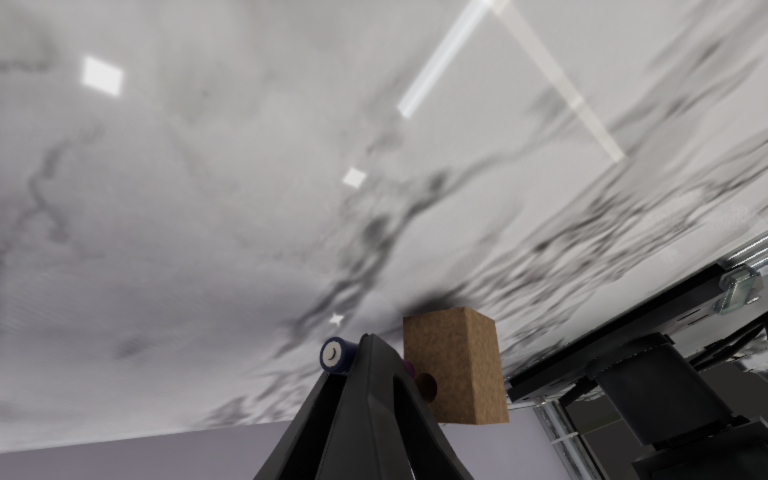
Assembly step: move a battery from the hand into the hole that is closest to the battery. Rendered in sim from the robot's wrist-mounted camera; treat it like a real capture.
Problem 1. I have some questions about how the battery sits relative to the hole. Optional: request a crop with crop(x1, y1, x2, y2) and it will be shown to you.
crop(360, 320, 470, 430)
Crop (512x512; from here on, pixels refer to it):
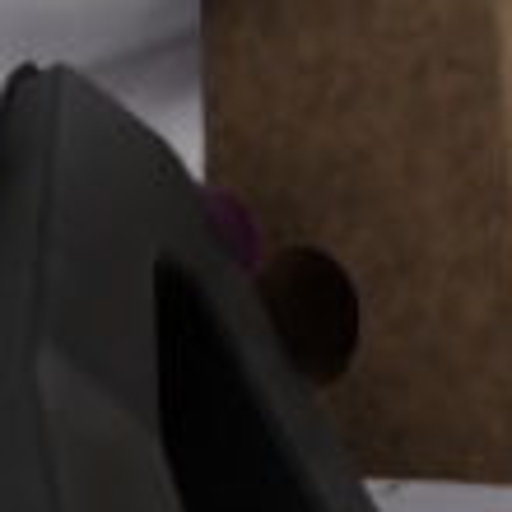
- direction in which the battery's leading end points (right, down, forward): [0.54, 0.44, 0.72]
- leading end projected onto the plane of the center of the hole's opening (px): [226, 253]
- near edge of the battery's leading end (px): [262, 256]
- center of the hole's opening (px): [300, 317]
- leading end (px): [208, 250]
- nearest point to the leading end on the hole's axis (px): [282, 315]
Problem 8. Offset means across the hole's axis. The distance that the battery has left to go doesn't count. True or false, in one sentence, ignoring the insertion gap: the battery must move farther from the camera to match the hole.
False, it must not move farther from the camera.
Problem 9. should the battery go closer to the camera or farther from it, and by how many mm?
closer to the camera, 7.6 mm
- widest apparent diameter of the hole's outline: 149 px
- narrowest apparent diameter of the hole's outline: 114 px
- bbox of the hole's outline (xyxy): [245, 245, 359, 393]
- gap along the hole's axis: 2.7 mm
